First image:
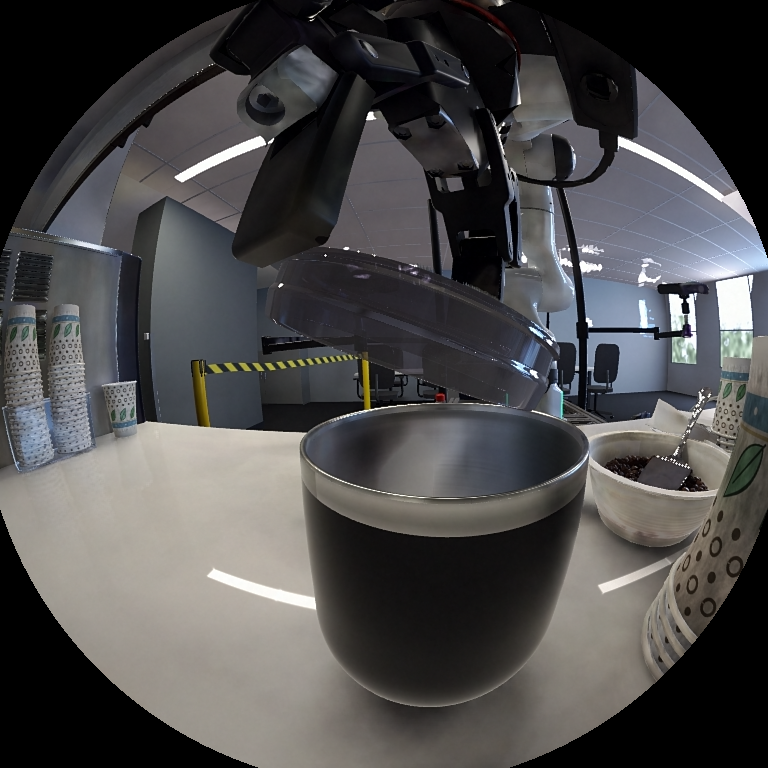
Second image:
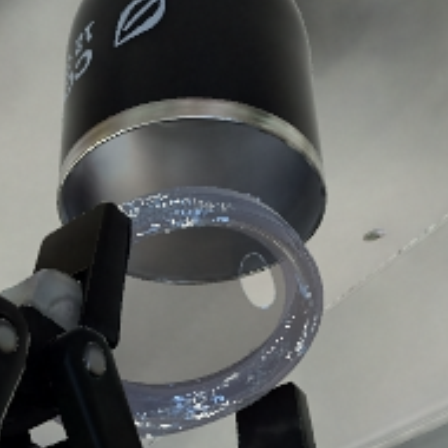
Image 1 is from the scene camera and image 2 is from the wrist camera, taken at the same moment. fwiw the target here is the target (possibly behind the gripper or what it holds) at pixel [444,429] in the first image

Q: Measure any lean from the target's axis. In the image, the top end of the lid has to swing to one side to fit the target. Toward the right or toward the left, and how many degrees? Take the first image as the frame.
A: Toward the left, 22°

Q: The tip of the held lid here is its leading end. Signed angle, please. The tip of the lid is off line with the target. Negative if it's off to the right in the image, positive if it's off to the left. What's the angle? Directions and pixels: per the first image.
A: 22°

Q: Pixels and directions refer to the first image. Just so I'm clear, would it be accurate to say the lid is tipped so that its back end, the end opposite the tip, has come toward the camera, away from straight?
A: Yes

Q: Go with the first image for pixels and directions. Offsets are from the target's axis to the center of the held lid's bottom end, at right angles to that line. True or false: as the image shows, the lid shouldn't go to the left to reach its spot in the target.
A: True
